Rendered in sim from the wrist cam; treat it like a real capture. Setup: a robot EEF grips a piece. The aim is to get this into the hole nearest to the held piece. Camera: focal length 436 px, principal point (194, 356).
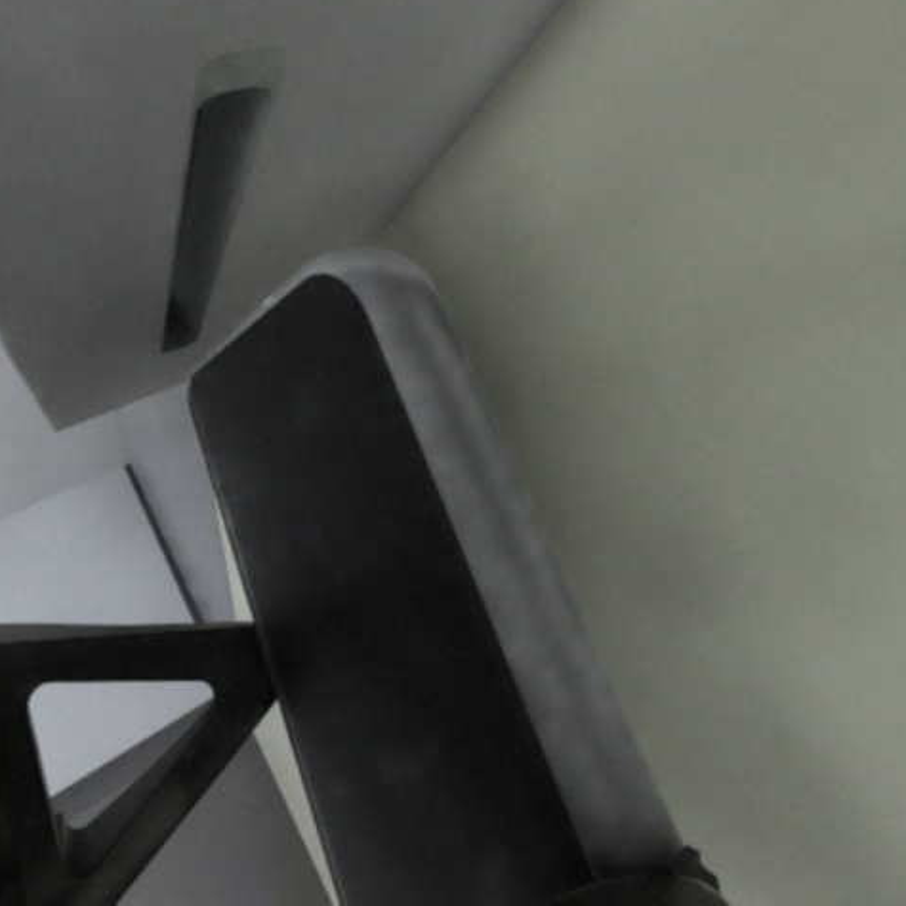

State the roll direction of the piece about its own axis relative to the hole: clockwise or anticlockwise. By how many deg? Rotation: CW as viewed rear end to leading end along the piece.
6 deg clockwise

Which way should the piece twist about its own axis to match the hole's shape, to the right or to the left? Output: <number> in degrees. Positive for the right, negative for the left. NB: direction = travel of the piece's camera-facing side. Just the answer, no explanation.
-6

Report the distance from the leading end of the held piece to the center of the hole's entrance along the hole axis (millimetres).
15.0

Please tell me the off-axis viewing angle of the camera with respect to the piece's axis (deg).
77

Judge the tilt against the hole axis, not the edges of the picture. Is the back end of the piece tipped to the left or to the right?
left

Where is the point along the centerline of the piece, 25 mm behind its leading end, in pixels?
(292, 446)

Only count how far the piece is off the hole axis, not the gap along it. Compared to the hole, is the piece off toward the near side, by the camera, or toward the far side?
Toward the far side, 2.9 mm.

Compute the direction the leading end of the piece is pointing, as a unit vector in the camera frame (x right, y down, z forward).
[-0.29, -0.94, 0.20]

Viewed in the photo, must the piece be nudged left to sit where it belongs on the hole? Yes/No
Yes

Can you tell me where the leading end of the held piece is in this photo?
(250, 323)

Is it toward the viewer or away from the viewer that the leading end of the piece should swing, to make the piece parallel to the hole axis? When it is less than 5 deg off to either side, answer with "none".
away

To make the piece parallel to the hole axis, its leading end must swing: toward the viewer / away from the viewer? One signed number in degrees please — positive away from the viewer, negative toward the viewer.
6

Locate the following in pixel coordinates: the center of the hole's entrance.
(197, 268)

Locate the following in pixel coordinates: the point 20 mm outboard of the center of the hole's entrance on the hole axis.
(241, 351)
